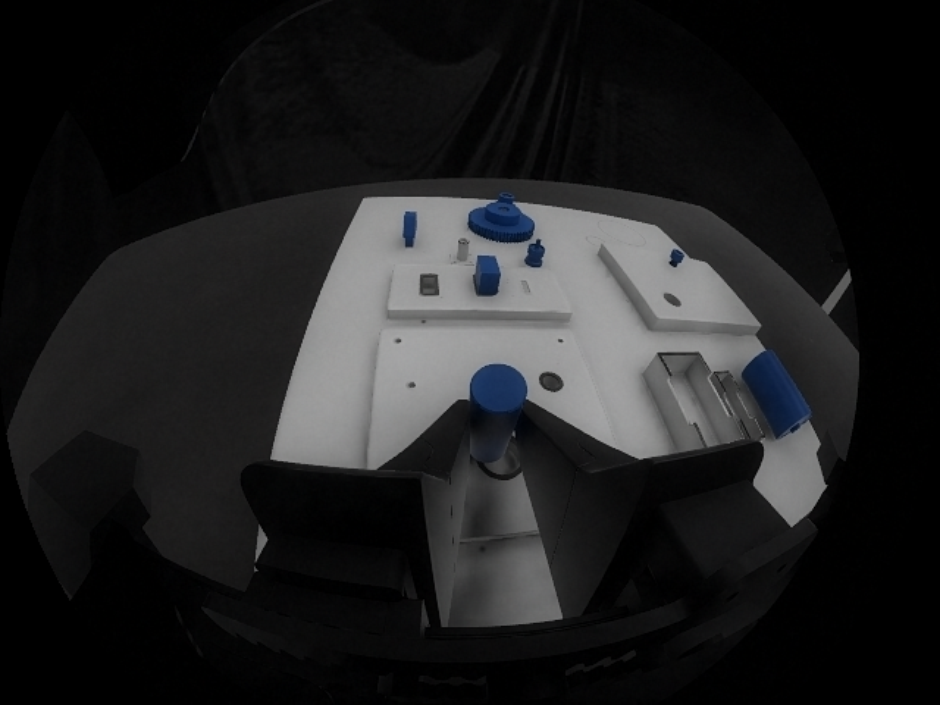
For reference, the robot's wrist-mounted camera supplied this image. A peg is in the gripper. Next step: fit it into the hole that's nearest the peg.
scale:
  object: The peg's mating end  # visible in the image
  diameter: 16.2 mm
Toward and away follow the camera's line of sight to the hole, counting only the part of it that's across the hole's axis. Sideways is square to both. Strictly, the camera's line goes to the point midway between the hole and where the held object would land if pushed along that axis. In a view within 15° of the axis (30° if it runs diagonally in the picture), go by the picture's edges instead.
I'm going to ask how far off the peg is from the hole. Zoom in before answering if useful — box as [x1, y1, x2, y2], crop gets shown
[400, 330, 570, 500]
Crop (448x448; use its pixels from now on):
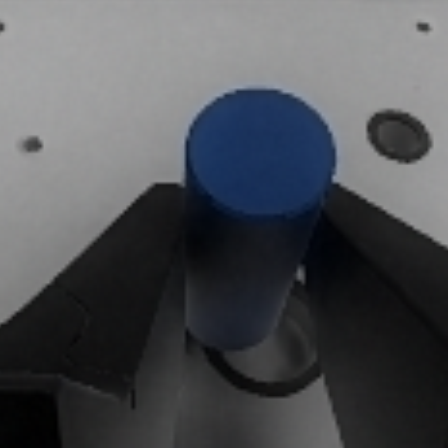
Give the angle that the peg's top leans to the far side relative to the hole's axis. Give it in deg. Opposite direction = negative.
-9
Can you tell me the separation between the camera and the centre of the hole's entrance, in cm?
13.7 cm
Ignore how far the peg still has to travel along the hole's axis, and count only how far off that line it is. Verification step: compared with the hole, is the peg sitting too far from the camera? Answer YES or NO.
YES
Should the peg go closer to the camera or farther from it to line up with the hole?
Closer
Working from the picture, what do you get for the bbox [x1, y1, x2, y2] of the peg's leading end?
[178, 254, 281, 352]
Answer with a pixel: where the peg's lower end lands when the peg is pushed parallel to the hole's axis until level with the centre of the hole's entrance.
(228, 309)
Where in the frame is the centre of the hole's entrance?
(268, 332)
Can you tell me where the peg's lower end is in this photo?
(230, 302)
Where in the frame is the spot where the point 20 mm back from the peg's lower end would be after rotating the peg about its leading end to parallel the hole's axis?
(250, 237)
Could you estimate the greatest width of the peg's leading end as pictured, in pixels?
103
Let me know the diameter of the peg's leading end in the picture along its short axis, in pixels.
97
